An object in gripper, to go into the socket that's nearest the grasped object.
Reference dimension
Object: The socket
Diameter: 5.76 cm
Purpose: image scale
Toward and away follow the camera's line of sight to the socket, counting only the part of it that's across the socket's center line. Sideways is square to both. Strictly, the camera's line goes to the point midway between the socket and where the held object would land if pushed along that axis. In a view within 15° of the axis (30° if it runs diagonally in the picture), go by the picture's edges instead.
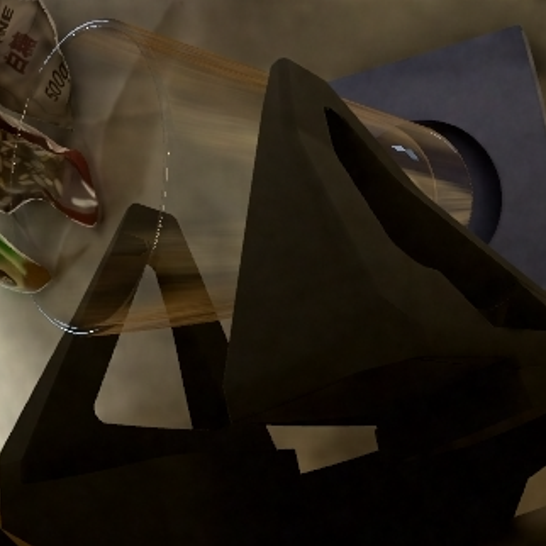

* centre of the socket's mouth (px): [422, 200]
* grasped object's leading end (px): [402, 200]
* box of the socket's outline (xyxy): [348, 119, 502, 278]
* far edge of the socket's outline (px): [351, 221]
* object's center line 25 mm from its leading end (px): [365, 199]
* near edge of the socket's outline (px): [498, 174]
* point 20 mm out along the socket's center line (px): [405, 205]
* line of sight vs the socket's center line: 17°
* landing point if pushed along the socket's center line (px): [406, 199]
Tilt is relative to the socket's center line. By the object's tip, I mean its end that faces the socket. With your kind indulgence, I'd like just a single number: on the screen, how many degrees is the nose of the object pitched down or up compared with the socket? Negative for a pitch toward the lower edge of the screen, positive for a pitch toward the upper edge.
-8°
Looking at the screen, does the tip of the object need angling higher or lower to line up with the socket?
Higher
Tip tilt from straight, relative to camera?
7° toward the camera.
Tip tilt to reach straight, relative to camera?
7° away from the camera.
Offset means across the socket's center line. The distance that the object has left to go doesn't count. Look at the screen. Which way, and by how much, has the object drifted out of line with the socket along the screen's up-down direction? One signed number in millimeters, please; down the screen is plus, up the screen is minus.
-1.9 mm
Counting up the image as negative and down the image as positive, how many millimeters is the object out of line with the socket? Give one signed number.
-1.9 mm
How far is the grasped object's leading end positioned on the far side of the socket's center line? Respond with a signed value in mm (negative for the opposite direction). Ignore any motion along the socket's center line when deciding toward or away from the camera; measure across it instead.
5.6
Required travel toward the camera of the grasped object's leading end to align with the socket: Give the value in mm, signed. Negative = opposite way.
5.6
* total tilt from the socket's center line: 11°
